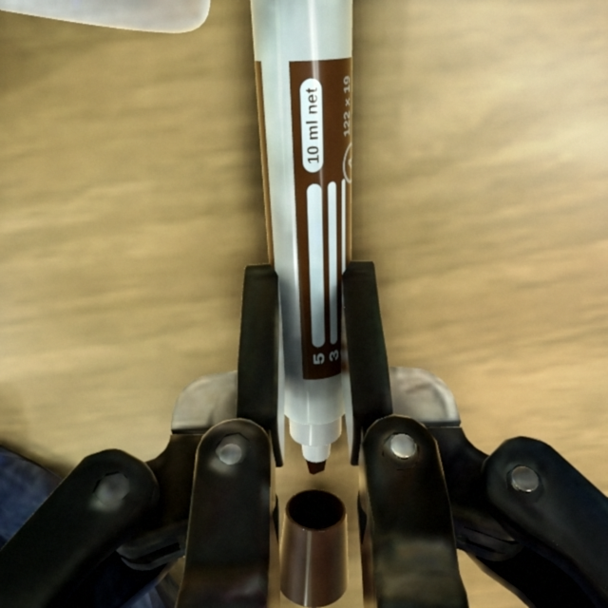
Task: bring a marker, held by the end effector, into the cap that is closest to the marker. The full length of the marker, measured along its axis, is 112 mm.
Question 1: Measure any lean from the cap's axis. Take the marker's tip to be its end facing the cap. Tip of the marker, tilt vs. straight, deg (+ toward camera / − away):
-2.4°
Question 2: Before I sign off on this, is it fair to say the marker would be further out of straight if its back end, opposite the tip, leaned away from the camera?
No
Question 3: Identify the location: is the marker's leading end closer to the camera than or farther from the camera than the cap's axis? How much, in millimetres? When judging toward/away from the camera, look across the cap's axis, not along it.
Farther, 4 mm
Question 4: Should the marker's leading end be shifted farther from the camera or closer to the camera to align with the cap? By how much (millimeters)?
Closer, 4 mm
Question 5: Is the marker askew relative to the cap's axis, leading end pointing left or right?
Right
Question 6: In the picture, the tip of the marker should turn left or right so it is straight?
left
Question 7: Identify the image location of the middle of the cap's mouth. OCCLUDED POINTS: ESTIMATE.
[315, 508]
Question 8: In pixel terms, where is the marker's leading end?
[318, 473]
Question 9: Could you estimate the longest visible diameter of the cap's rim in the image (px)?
56 px
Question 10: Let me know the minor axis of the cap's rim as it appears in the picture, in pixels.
38 px
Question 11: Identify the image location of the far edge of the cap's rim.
[316, 490]
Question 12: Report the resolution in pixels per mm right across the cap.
4.0
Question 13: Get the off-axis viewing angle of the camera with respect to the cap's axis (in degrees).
49.1 deg
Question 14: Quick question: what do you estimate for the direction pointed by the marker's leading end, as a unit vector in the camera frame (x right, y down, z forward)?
[0.03, 0.91, 0.41]
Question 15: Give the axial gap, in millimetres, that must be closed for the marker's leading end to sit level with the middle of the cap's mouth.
8 mm
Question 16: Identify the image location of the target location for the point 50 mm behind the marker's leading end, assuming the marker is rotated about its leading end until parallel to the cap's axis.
[327, 288]
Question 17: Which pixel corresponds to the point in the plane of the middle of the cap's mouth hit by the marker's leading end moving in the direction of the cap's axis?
[317, 497]
